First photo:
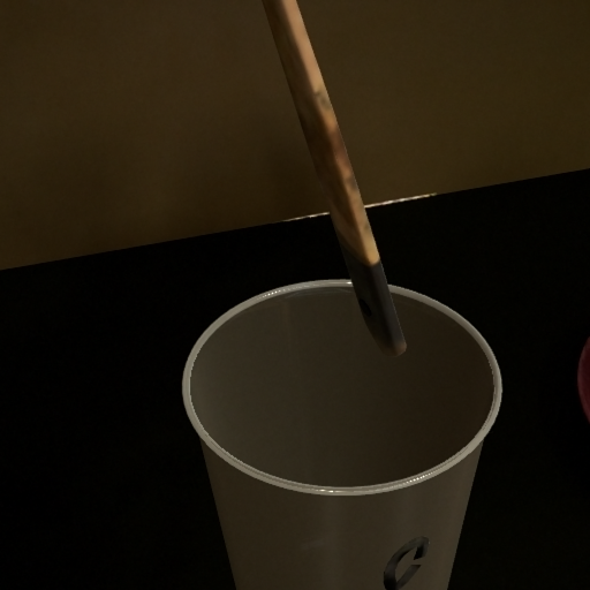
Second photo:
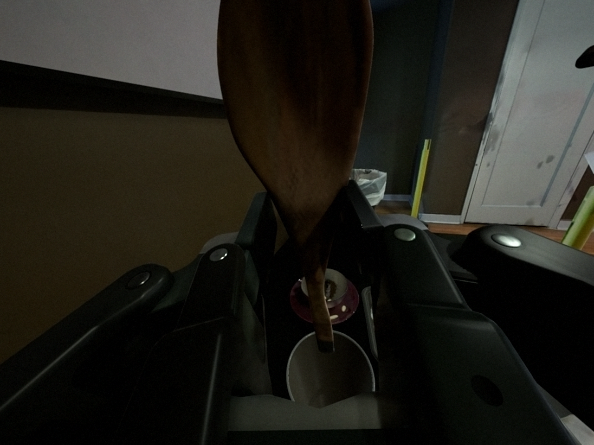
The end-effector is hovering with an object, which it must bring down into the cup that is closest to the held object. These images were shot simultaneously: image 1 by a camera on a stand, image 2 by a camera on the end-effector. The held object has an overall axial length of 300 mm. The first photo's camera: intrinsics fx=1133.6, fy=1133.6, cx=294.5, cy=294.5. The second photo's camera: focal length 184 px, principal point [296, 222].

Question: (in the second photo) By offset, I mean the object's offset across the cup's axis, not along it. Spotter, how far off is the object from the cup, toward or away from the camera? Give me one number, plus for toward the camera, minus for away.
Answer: -19.1 mm
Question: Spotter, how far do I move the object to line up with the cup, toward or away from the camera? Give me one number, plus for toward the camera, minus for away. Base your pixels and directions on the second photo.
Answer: +19.1 mm
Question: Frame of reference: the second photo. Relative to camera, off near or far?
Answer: Far
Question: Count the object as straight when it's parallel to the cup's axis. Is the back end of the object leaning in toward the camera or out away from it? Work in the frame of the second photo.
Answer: toward
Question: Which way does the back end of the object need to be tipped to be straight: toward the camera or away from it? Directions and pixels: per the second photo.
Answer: The back end needs to be tipped away from the camera.
